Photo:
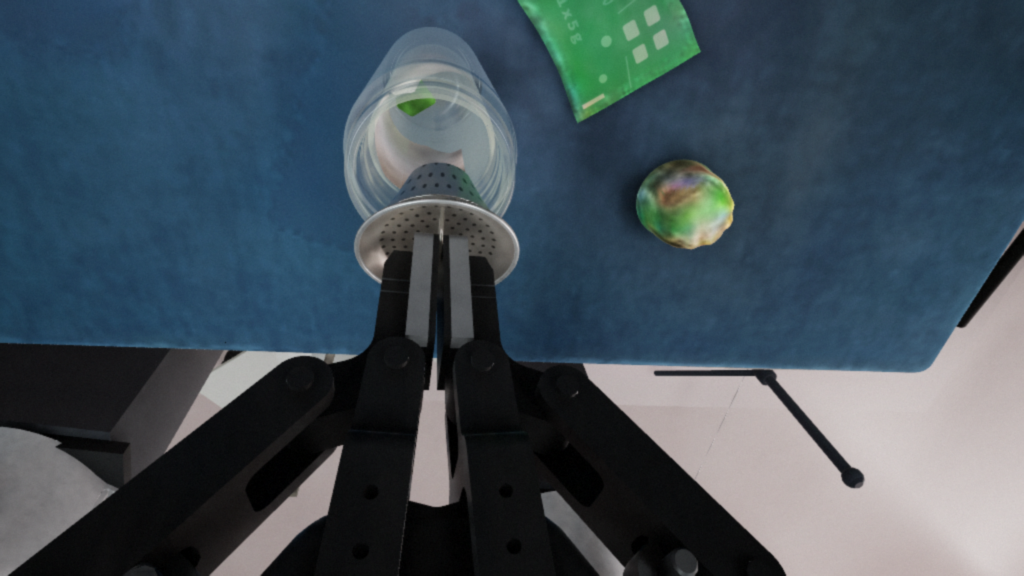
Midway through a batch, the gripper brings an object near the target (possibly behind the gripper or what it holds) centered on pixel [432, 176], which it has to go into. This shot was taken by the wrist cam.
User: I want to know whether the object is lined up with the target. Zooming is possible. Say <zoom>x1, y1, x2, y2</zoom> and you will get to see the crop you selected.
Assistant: <zoom>300, 20, 570, 290</zoom>
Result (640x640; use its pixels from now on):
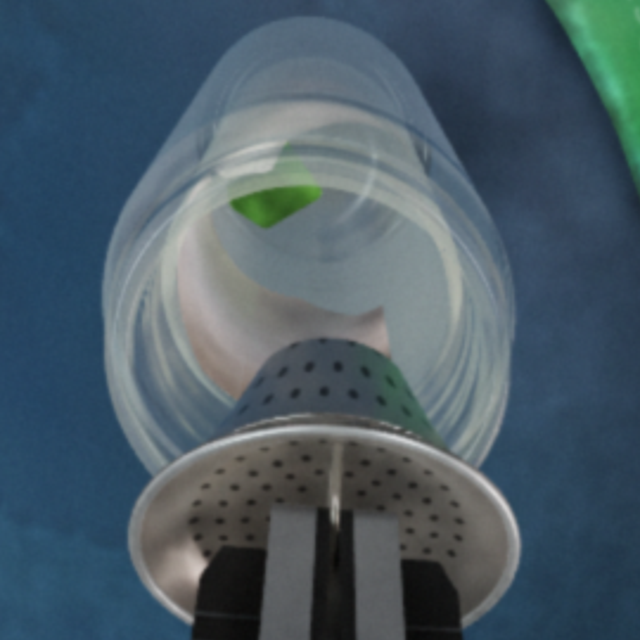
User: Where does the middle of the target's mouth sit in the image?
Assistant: (313, 371)
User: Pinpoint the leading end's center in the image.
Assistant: (331, 393)
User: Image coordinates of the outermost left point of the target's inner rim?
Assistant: (128, 367)
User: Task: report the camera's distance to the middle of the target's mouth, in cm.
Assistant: 17.8 cm
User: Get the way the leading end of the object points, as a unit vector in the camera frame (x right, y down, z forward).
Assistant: [-0.06, -0.84, 0.54]
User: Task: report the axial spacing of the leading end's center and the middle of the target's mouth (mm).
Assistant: 8.2 mm
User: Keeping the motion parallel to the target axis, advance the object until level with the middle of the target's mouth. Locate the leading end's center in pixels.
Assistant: (331, 374)
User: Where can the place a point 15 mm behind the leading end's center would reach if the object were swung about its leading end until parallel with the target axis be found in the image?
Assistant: (332, 433)
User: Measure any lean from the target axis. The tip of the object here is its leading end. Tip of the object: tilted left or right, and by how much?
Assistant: Right by 2°
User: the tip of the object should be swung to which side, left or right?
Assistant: left
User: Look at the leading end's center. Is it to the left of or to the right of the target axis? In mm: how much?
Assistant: right, 2.5 mm
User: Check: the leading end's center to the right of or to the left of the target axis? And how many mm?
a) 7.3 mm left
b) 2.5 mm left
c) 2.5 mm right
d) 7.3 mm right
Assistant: c
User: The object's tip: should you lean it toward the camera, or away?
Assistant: away
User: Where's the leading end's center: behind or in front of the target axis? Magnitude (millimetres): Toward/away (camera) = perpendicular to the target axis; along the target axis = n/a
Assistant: behind, 0.3 mm
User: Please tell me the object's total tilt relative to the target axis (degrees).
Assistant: 28°
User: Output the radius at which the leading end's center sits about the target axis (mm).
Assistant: 2.5 mm
